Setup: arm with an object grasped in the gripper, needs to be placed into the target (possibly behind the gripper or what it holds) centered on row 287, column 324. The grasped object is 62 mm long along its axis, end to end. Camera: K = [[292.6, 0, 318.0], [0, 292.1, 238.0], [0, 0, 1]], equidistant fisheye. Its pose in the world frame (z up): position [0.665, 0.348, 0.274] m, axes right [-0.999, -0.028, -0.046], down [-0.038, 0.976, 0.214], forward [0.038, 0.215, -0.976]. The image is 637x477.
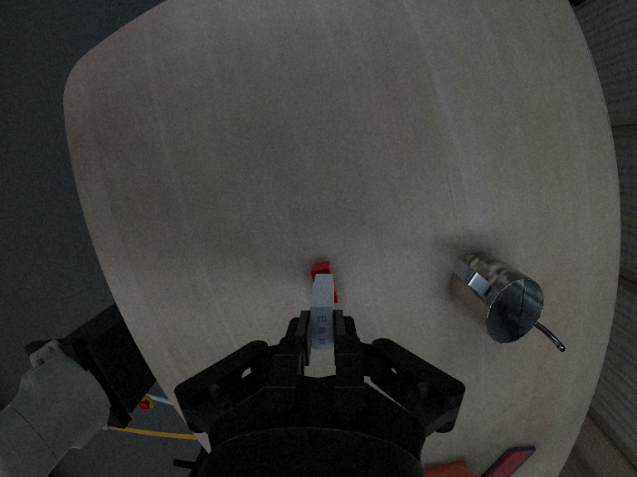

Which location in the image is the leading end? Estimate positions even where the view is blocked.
(324, 292)
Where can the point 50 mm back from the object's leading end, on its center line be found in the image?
(322, 320)
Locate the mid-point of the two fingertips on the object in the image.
(322, 326)
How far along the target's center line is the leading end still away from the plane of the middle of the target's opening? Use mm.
20 mm
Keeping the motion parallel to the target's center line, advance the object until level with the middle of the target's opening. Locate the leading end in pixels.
(325, 284)
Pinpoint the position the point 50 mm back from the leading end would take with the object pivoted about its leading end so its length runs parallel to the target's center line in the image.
(323, 320)
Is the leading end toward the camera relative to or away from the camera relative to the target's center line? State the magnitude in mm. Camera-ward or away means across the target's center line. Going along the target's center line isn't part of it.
Toward, 3 mm
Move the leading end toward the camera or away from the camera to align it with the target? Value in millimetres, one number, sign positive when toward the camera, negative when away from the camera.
-3
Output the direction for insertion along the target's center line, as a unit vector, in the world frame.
[0.00, 0.00, -1.00]
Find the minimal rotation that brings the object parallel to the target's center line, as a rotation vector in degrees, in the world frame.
[0, 0, 0]
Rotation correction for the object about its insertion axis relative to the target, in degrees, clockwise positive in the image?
-13
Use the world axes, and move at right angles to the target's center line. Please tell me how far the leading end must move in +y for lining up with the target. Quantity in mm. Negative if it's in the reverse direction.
+3
